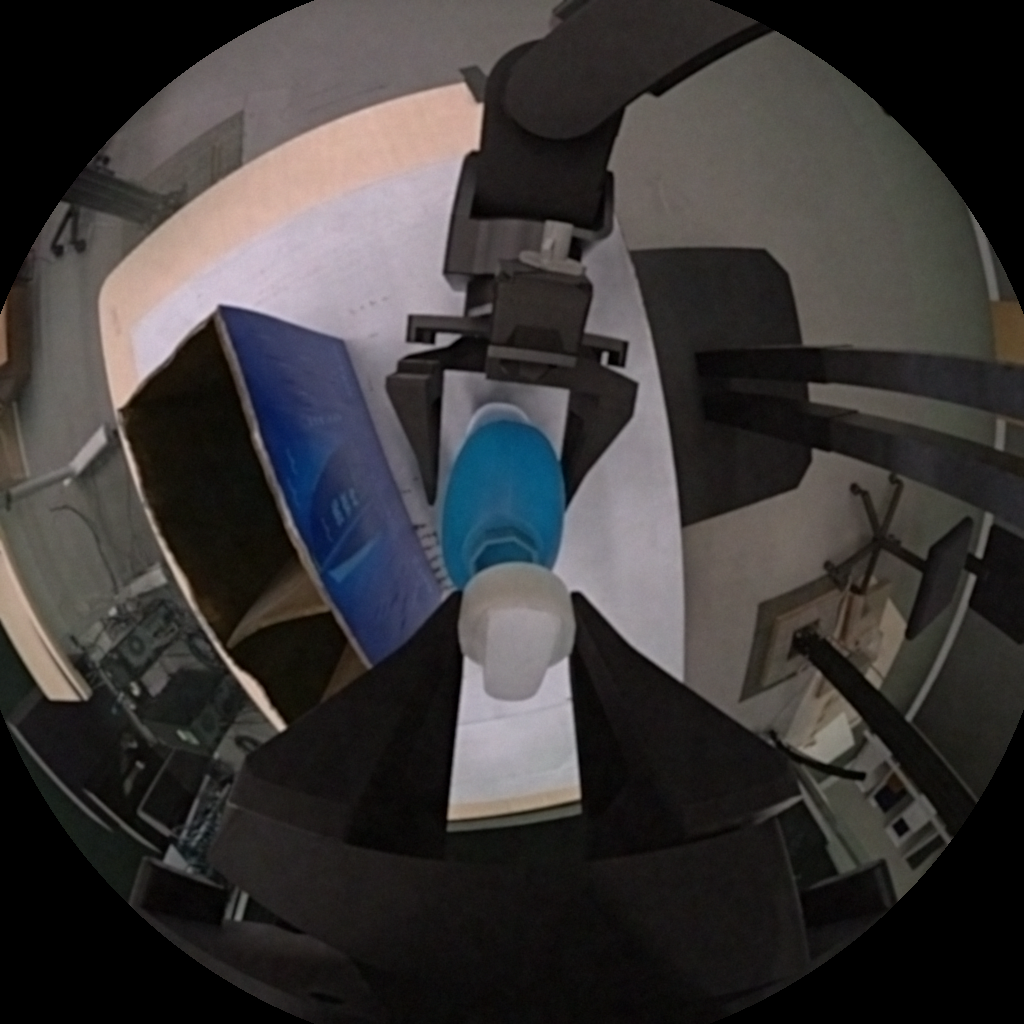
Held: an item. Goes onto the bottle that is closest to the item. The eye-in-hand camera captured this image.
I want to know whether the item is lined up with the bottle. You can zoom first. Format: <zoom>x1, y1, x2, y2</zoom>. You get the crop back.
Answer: <zoom>400, 420, 670, 690</zoom>
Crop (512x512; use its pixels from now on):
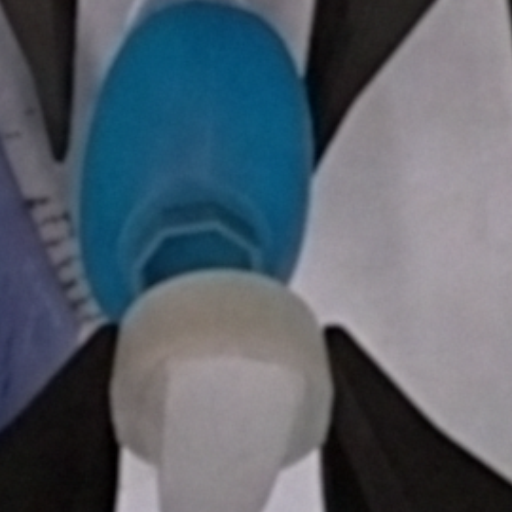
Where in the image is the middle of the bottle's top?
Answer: (199, 284)
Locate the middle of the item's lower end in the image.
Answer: (220, 348)
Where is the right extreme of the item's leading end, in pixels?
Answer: (323, 342)
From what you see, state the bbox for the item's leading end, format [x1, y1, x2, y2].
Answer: [118, 270, 322, 413]
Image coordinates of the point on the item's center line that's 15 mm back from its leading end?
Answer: (221, 423)
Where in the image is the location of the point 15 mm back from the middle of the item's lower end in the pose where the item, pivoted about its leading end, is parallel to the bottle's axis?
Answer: (228, 407)
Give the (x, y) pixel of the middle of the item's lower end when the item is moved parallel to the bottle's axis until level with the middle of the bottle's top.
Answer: (210, 271)
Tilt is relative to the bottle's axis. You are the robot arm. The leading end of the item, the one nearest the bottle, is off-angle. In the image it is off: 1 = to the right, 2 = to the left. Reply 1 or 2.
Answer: 1
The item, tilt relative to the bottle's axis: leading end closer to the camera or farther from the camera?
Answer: Closer
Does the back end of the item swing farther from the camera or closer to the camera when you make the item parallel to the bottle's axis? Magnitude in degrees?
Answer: 12° closer
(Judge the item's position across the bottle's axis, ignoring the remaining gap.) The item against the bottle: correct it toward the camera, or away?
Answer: away
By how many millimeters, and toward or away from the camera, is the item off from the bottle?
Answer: 3 mm toward the camera.
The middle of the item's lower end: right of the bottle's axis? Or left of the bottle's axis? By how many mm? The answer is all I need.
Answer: 2 mm right
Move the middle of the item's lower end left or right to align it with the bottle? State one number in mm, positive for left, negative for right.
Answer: 2
